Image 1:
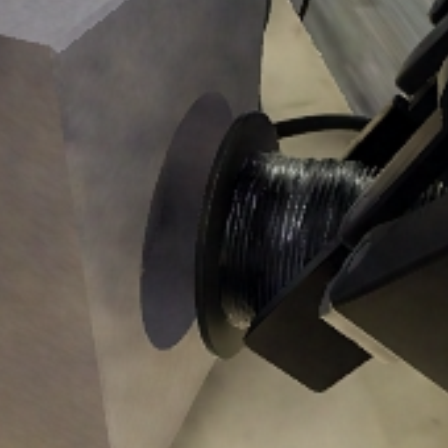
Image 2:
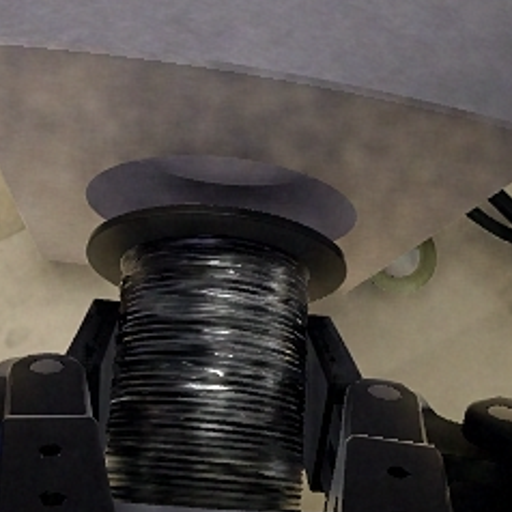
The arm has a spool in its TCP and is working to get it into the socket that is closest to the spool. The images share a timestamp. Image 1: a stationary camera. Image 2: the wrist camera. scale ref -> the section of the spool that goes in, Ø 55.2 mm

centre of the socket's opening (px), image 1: [193, 226]
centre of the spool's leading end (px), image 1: [239, 239]
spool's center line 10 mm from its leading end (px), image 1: [281, 246]
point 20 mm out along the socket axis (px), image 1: [277, 248]
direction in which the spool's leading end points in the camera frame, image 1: [-0.96, -0.20, 0.21]
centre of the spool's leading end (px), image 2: [216, 263]
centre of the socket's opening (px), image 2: [220, 213]
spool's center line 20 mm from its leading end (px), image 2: [208, 355]
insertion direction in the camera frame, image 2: [0.08, -0.97, 0.24]
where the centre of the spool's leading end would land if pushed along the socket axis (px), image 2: [221, 214]
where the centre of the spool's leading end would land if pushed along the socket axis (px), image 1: [194, 227]
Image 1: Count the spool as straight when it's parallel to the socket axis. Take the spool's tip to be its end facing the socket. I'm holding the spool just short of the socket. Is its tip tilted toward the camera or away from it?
Away from the camera.
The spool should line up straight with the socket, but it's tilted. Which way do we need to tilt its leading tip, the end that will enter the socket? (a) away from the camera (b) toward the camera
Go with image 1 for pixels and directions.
b
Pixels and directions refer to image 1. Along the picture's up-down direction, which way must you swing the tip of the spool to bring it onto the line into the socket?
Upward
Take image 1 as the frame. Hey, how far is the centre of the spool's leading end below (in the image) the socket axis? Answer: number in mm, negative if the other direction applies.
+0.2
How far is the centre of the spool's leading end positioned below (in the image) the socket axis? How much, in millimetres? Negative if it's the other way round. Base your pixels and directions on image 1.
+0.2
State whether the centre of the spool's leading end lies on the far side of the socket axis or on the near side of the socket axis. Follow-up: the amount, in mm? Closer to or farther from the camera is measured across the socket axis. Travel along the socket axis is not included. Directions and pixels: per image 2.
far side, 0.4 mm
